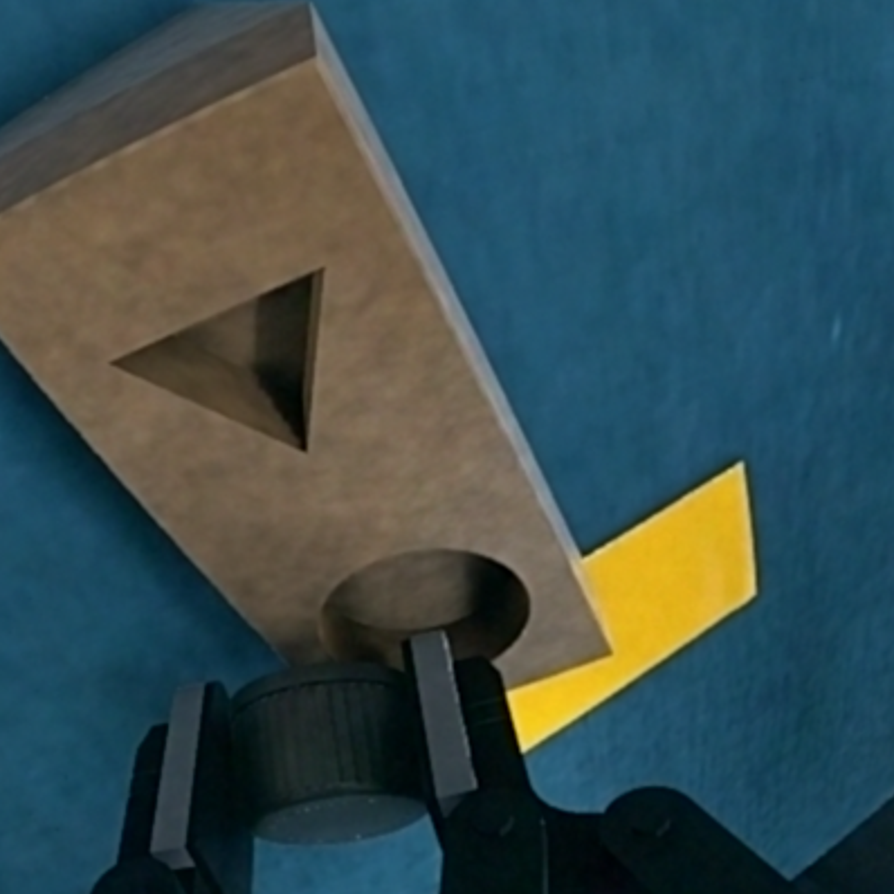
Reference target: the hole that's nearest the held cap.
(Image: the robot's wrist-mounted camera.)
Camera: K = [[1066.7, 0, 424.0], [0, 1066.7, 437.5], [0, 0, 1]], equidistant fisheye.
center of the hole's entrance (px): x=425, y=621
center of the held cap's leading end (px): x=322, y=701
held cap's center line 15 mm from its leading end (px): x=336, y=792
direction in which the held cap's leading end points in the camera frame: [-0.17, -0.80, 0.57]
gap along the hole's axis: 12.2 mm
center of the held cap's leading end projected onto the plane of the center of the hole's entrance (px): x=317, y=639
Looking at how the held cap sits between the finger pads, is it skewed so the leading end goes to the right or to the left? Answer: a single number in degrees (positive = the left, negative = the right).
-1
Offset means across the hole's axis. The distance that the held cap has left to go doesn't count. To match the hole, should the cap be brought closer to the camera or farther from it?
Closer
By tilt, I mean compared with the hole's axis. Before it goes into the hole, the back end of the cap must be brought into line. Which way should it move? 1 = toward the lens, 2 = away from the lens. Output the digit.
1
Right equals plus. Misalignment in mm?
-17.9 mm
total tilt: 11 degrees
